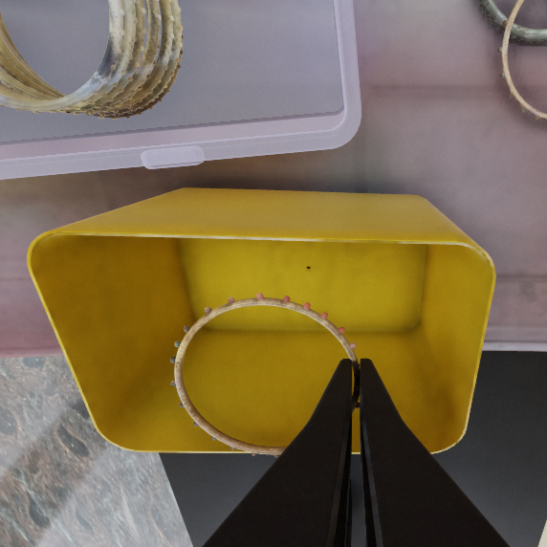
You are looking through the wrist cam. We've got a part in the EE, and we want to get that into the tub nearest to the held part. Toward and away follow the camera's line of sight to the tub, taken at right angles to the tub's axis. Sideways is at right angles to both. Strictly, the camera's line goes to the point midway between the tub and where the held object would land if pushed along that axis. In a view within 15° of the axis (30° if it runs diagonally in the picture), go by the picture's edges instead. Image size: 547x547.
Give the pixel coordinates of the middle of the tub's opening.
(274, 360)
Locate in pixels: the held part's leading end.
(270, 379)
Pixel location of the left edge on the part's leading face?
(174, 351)
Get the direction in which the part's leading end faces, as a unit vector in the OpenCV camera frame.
[-0.02, -0.32, 0.95]
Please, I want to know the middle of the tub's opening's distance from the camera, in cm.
11.8 cm
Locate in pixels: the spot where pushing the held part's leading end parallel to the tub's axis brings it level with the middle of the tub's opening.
(272, 370)
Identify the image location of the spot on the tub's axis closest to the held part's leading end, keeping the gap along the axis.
(272, 368)
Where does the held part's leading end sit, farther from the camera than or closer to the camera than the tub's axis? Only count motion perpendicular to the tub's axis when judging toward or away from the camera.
Farther
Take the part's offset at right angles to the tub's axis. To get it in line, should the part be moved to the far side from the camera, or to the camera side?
To the camera side, 4 mm.
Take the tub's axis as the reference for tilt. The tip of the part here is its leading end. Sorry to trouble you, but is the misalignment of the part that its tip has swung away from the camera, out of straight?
Yes
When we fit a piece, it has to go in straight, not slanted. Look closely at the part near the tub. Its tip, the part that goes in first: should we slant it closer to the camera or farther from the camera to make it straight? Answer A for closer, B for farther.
A
